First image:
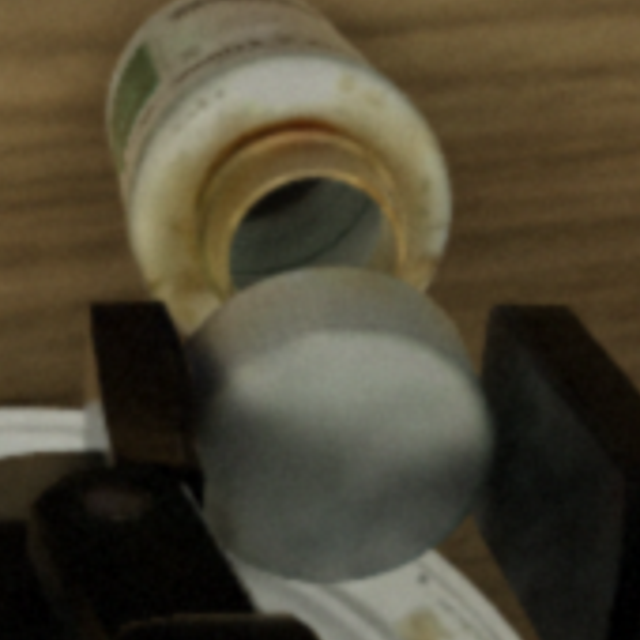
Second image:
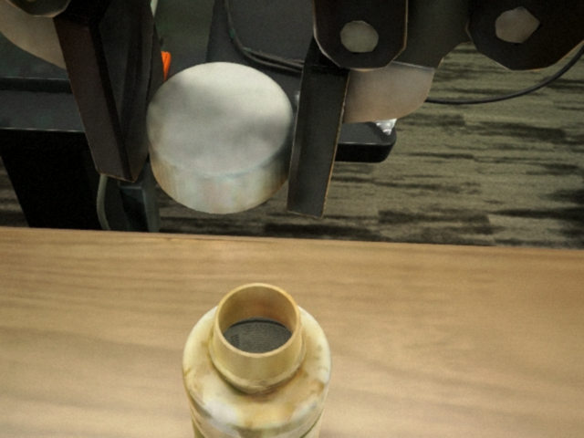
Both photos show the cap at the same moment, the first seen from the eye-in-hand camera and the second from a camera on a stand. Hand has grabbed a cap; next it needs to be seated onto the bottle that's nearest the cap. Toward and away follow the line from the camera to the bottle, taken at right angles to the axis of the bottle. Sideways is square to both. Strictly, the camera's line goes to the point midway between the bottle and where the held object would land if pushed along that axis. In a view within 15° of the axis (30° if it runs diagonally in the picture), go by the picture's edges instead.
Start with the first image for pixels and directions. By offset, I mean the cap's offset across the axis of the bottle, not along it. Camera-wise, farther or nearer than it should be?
Nearer
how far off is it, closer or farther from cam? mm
closer, 5.1 mm
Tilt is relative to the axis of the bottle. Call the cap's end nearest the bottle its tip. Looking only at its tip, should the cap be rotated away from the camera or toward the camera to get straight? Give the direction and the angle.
Away from the camera, 11°
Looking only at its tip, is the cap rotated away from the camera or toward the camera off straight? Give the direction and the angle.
Toward the camera, 11°
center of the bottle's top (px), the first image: x=313, y=259
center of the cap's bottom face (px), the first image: x=316, y=397
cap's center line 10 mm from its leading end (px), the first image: x=338, y=456
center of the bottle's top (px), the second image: x=257, y=318
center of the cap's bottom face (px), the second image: x=222, y=153
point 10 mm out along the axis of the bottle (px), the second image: x=257, y=295
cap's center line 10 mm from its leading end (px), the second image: x=220, y=122
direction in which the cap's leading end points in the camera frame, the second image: [-0.06, 0.50, 0.87]
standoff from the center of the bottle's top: 53.9 mm
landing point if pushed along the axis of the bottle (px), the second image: x=230, y=306
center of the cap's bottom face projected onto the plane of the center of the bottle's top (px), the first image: x=250, y=243
